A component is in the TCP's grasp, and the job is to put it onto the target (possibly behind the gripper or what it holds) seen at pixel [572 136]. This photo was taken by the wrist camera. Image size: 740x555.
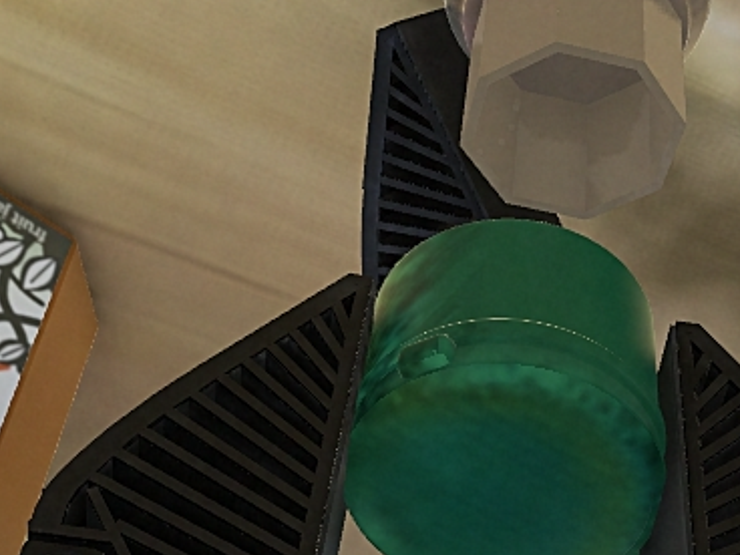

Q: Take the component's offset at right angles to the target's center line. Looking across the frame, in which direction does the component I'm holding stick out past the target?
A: To the left.
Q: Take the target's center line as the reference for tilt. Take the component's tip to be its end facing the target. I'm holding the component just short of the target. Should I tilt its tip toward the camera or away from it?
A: Toward the camera.
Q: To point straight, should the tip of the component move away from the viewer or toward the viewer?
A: toward
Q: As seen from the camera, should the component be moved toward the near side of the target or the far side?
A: near
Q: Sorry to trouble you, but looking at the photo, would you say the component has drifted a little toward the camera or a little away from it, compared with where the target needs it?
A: away
